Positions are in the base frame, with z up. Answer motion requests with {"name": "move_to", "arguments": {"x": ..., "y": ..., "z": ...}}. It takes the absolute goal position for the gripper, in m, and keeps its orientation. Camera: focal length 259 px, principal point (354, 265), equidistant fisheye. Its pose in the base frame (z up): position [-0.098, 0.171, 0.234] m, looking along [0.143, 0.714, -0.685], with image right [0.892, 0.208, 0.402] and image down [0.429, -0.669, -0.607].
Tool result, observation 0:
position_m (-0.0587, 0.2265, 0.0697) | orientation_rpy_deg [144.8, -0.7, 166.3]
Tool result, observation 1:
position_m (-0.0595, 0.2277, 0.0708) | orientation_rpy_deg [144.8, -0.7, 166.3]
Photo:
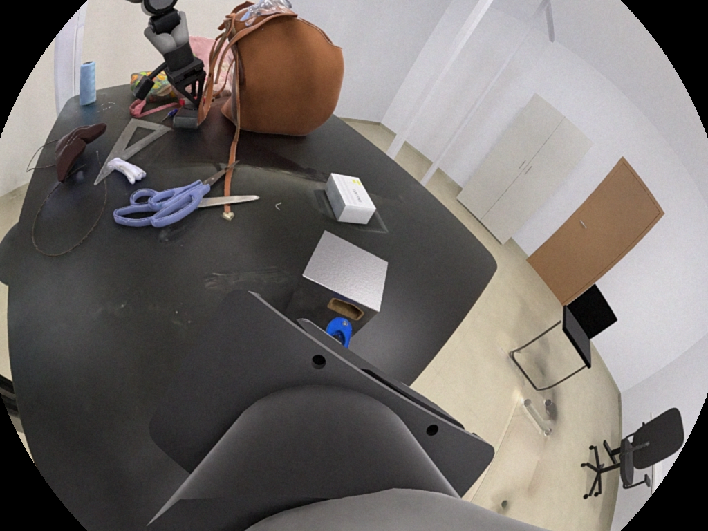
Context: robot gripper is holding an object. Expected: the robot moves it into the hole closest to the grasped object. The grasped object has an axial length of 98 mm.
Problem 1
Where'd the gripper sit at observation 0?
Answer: (-0.0587, 0.2265, 0.0697)
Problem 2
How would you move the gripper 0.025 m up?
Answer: {"name": "move_to", "arguments": {"x": -0.0595, "y": 0.2277, "z": 0.0958}}
